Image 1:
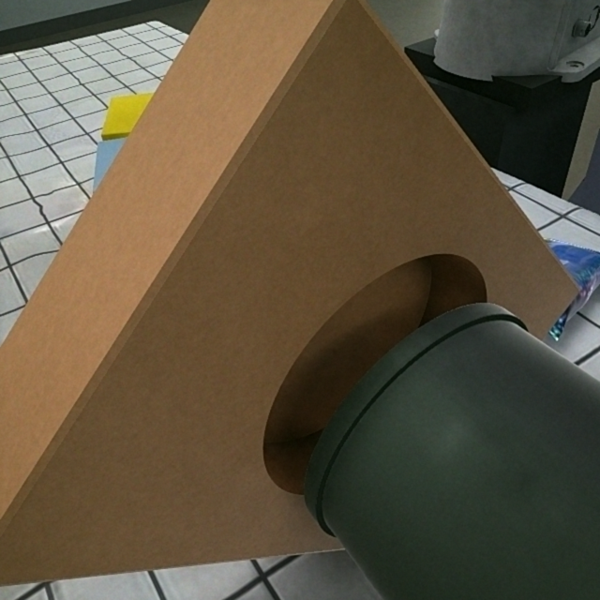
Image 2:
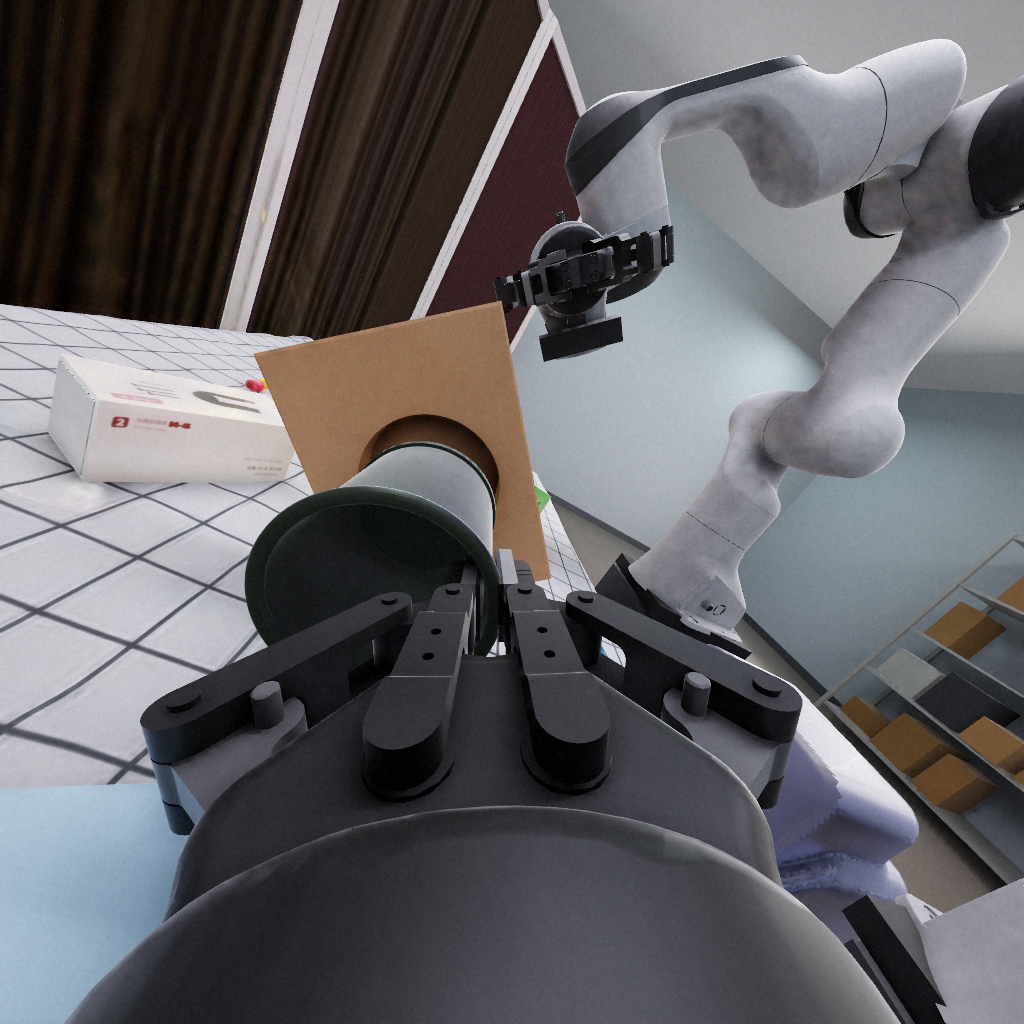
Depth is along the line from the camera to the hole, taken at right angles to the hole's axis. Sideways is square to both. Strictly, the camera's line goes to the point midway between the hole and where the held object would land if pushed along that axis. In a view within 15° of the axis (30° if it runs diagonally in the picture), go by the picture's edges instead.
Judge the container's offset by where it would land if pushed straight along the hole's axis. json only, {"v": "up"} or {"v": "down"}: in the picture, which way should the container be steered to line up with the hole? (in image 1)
{"v": "up"}
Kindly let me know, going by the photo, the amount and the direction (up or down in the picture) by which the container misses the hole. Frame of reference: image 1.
Down, 1.8 mm
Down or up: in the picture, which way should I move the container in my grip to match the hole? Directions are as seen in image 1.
up
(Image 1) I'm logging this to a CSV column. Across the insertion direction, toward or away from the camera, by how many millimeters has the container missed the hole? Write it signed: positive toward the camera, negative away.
-12.1
